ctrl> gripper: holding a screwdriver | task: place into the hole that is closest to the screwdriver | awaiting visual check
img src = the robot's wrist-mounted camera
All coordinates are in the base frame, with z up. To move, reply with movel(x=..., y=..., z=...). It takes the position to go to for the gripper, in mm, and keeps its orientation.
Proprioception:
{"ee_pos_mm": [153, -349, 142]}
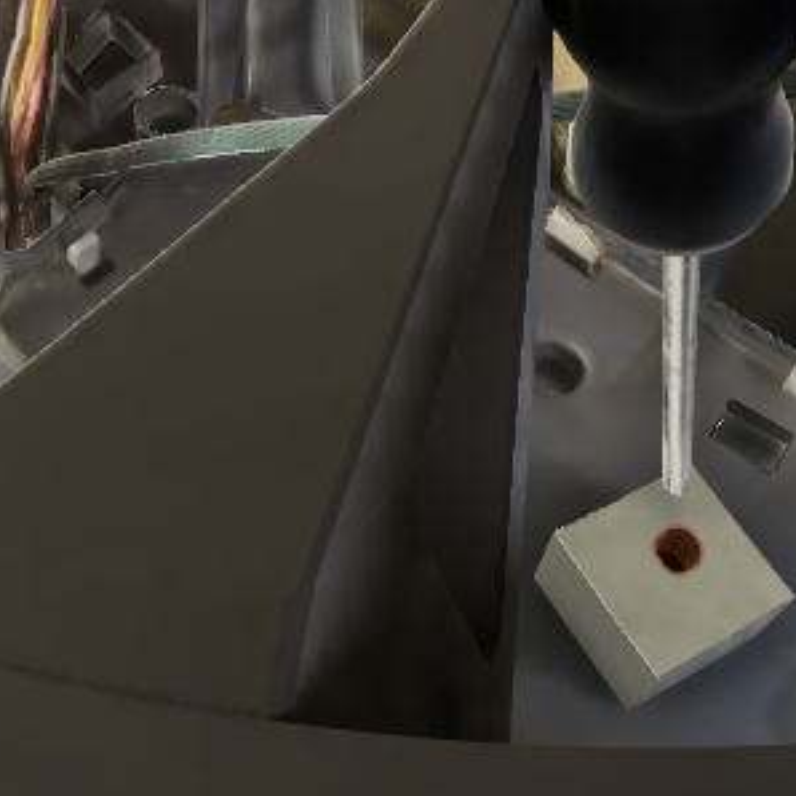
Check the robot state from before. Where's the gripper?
[153, -349, 142]
